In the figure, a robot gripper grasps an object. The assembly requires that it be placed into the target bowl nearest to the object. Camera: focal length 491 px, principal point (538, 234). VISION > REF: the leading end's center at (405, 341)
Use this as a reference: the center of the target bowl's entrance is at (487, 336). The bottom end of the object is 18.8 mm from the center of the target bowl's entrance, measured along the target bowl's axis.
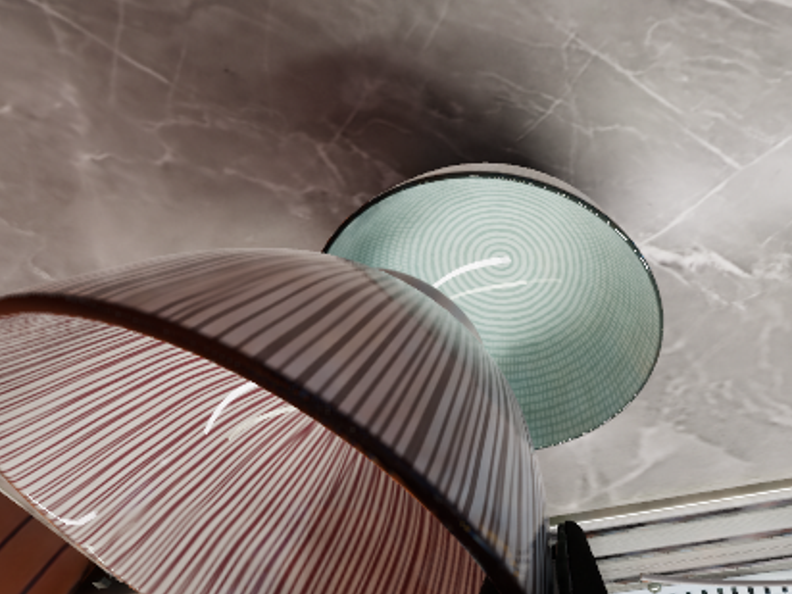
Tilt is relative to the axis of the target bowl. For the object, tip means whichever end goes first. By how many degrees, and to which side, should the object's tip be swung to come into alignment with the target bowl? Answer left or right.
14 degrees, left
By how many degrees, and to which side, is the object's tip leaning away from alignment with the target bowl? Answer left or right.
14 degrees, right
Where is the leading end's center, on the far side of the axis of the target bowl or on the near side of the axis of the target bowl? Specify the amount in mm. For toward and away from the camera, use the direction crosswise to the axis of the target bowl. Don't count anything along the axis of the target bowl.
near side, 7.3 mm
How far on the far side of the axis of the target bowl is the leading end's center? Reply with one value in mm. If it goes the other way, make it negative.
-7.3
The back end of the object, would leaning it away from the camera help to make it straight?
No
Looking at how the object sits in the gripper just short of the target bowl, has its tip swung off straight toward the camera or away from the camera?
Its tip has swung 6° toward the camera.
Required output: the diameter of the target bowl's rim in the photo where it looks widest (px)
343 px
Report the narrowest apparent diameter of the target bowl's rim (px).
267 px
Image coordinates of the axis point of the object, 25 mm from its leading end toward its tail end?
(351, 411)
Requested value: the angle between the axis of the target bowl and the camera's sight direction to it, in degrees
41 degrees
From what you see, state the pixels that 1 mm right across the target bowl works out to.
3.1
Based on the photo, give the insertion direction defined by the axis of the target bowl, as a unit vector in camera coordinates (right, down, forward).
[0.03, -0.48, 0.88]
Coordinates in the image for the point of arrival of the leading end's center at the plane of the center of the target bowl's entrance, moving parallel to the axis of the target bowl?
(421, 300)
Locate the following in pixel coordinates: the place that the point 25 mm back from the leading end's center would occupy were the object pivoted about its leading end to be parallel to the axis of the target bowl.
(376, 412)
